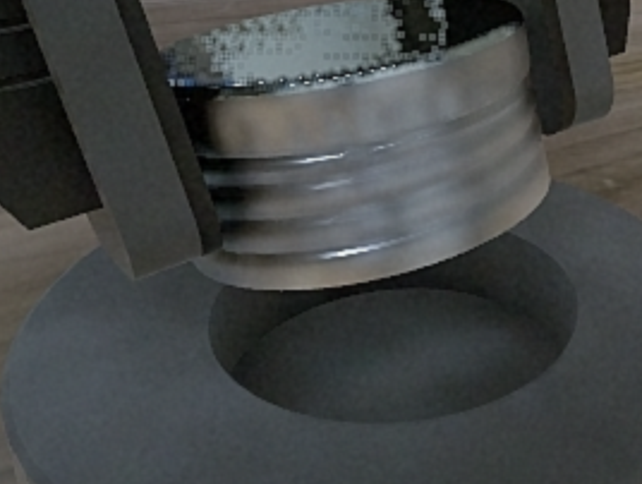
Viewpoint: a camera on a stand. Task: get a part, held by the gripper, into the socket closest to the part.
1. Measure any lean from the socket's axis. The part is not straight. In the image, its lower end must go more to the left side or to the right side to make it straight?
left
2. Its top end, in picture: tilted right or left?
left
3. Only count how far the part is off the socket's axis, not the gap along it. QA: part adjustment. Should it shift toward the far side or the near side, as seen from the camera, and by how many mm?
Near side, 2.6 mm
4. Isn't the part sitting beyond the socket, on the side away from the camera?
Yes
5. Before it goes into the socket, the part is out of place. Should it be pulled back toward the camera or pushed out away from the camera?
Pulled back
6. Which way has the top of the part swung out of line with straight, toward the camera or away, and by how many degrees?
Away from the camera, 8°
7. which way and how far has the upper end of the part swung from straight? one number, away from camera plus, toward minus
+8°
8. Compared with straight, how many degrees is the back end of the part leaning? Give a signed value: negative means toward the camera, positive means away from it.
+8°
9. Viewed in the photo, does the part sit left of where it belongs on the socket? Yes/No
Yes
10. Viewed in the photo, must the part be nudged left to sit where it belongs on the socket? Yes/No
No
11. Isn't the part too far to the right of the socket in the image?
No
